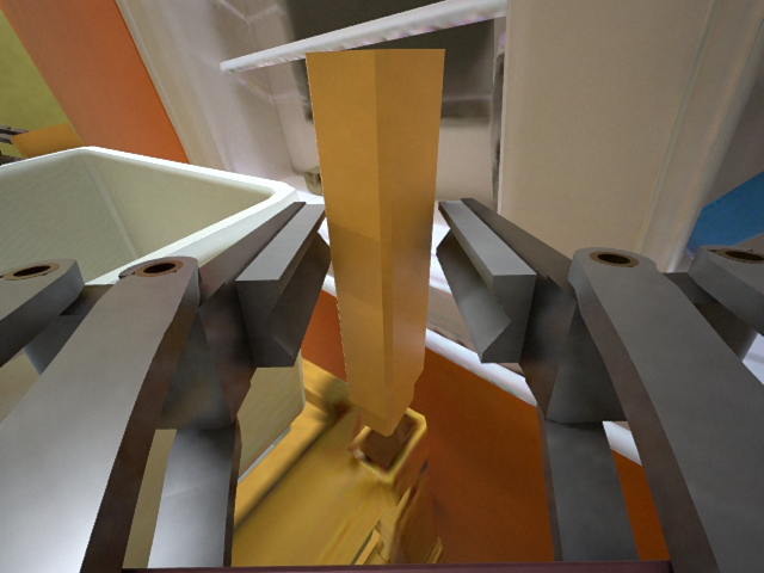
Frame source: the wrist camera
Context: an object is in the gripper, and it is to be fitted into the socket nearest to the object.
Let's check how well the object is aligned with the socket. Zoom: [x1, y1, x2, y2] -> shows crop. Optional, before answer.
[190, 190, 520, 520]
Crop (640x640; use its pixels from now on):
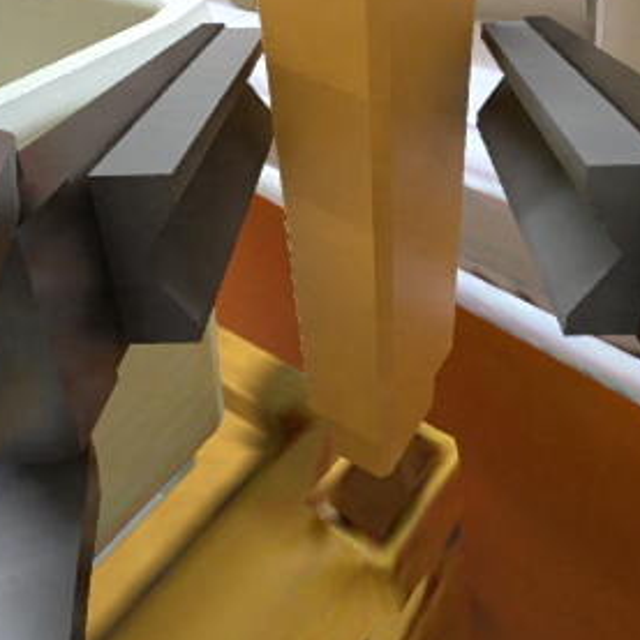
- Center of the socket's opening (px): (381, 473)
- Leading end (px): (384, 423)
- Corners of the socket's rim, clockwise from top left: (385, 418), (439, 448), (375, 538), (320, 499)
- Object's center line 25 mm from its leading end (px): (382, 355)
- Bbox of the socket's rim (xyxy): [320, 418, 439, 538]
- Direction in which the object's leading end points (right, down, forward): [0.03, 0.82, 0.57]
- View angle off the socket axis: 33°
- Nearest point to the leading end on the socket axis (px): (374, 444)
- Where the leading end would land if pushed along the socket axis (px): (390, 452)
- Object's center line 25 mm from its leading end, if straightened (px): (368, 355)

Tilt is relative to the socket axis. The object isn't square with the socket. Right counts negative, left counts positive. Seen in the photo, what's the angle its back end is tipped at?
-7°

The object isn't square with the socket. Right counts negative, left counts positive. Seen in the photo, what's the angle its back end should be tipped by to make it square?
7°

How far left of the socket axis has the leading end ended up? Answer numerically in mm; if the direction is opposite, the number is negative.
-3.6

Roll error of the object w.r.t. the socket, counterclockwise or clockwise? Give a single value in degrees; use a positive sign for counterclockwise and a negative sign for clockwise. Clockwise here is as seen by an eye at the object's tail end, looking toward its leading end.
+7

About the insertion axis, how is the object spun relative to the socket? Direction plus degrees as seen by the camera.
CCW 7°

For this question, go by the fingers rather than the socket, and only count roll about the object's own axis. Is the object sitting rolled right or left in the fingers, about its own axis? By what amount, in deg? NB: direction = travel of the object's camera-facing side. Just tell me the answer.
31° left

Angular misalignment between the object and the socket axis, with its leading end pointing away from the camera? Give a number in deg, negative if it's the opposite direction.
+2

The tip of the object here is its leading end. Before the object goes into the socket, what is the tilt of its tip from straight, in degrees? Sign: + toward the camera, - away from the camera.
-2°

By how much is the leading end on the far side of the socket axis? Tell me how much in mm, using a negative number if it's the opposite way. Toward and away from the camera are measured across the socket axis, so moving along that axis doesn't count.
+5.2

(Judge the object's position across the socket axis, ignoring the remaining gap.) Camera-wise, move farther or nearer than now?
Nearer

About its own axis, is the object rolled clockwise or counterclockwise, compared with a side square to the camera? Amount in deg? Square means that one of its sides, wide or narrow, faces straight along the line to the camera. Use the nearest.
31° clockwise
